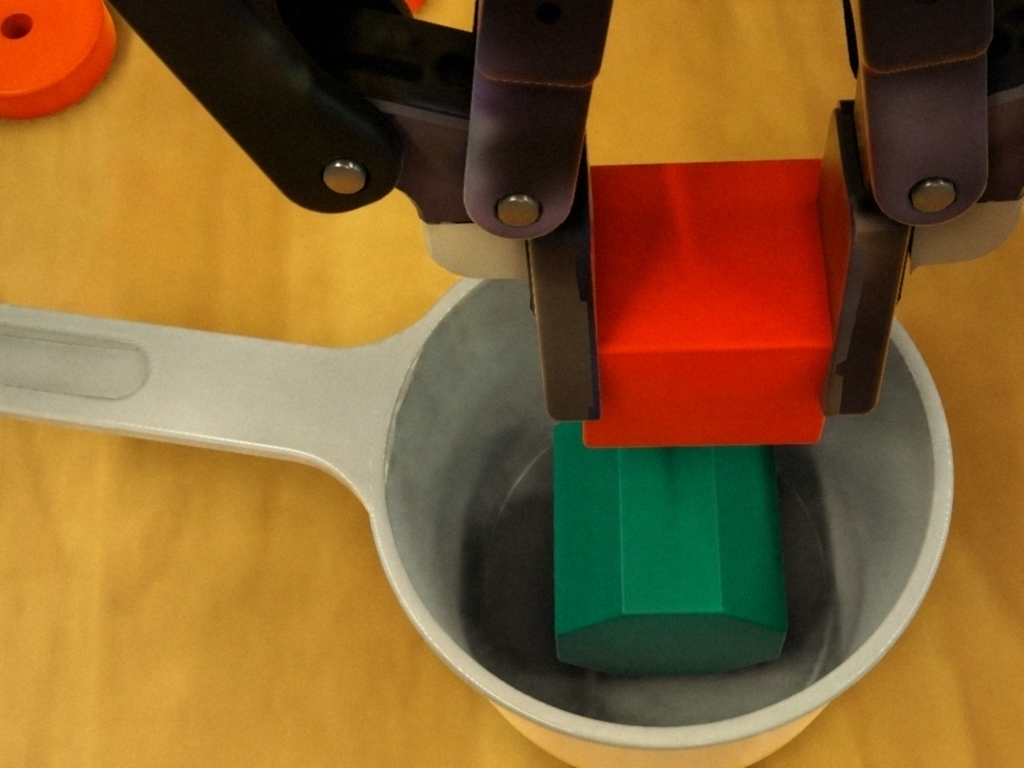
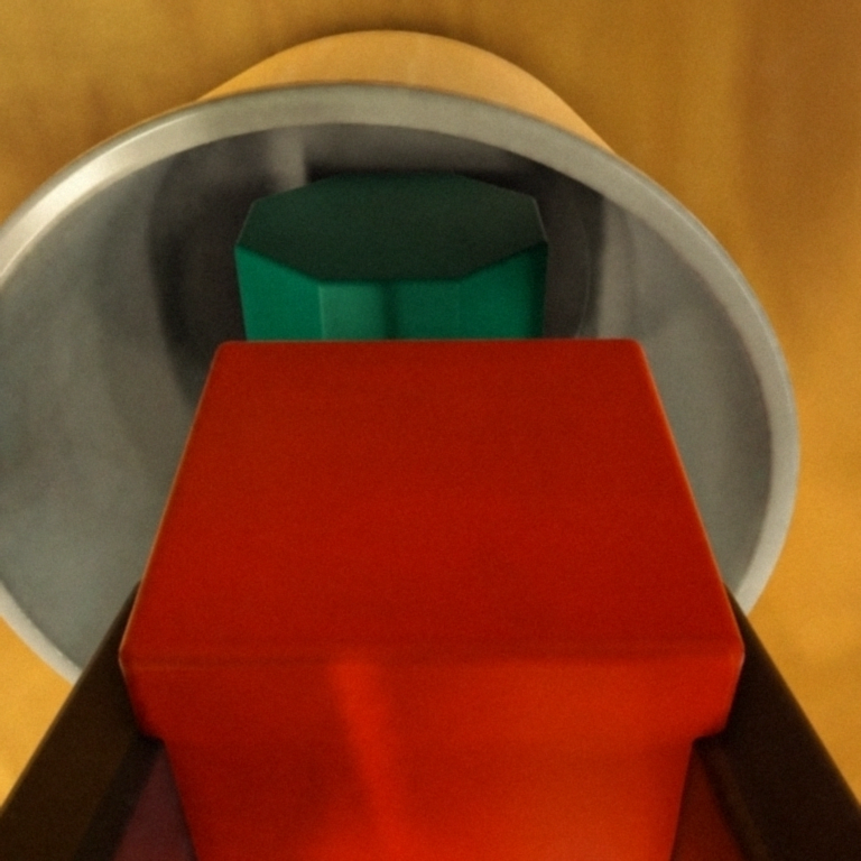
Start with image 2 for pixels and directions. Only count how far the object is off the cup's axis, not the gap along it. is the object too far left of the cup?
no

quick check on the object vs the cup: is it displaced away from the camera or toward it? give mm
toward the camera, 12 mm

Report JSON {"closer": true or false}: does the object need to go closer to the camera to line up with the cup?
{"closer": false}
